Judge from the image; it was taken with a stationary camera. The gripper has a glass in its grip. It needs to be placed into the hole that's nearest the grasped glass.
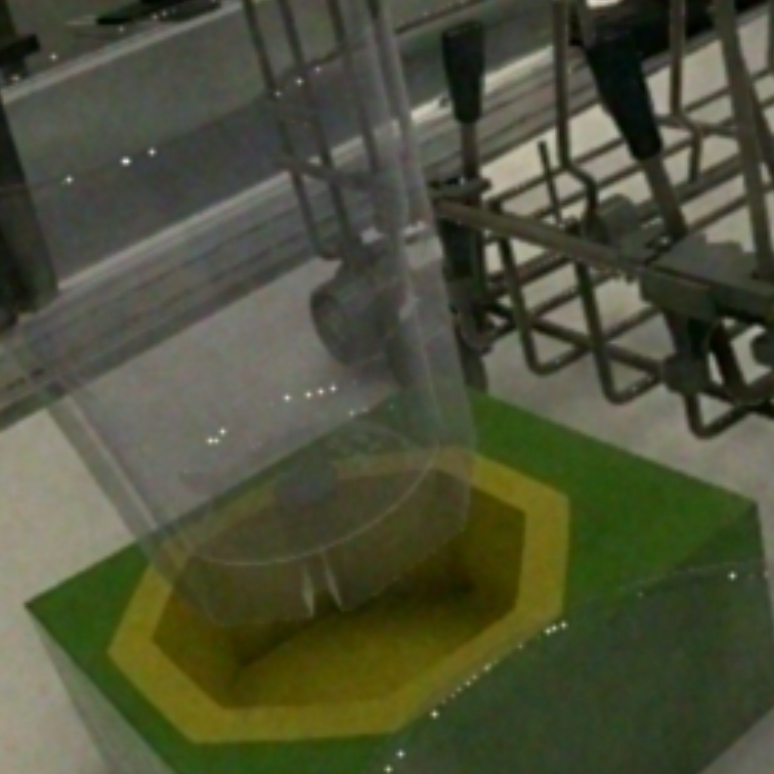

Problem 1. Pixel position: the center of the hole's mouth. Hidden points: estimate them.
(339, 578)
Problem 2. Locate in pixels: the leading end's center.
(316, 507)
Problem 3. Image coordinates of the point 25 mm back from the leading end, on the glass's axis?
(270, 402)
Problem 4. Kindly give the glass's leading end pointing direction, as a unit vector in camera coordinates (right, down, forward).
[0.26, 0.87, 0.42]
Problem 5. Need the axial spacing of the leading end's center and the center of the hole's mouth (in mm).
9
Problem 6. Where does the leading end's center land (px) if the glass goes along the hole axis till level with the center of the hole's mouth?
(329, 545)
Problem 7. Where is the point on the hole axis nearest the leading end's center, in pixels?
(326, 539)
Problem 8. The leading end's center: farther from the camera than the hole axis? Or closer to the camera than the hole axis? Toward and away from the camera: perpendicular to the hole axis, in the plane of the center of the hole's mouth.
Farther
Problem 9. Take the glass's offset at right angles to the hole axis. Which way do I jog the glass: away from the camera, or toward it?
toward
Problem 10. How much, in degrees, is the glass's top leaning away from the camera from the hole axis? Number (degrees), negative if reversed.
-3
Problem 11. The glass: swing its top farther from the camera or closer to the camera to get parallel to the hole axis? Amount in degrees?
3° farther
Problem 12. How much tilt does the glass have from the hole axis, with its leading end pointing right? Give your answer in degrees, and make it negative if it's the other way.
4
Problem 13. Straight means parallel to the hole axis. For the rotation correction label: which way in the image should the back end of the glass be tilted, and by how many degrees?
Right, 4°
